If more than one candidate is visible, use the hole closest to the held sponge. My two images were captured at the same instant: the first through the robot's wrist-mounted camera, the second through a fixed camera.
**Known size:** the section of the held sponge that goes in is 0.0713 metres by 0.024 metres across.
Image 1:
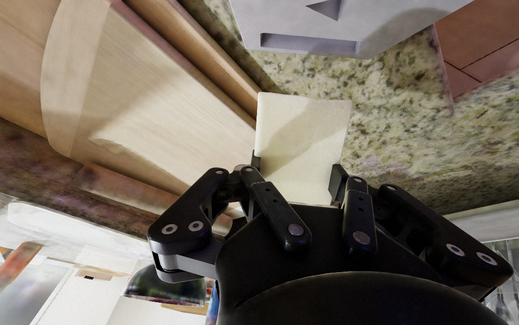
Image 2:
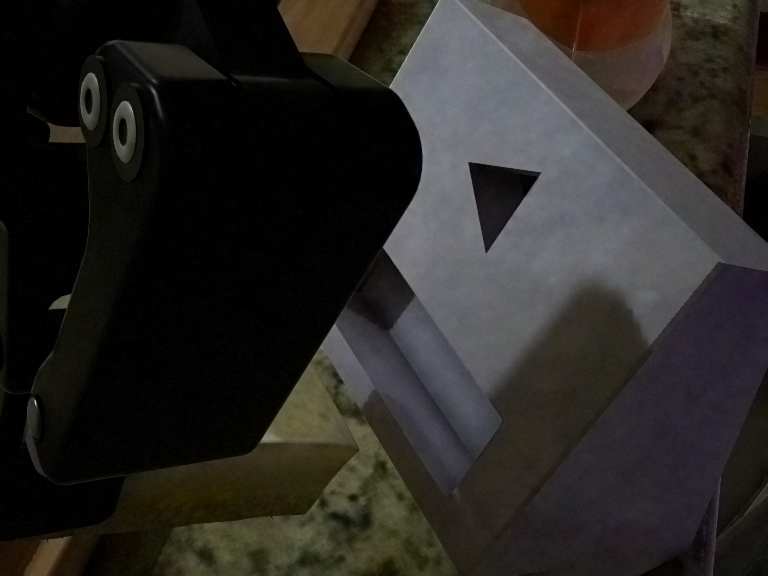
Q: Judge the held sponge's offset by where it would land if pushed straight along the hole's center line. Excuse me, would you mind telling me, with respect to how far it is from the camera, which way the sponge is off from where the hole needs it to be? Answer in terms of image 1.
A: Too far from the camera
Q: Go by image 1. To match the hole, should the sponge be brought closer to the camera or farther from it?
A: Closer
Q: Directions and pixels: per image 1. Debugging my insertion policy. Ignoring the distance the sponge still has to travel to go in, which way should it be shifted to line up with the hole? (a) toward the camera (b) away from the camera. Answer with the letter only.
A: a
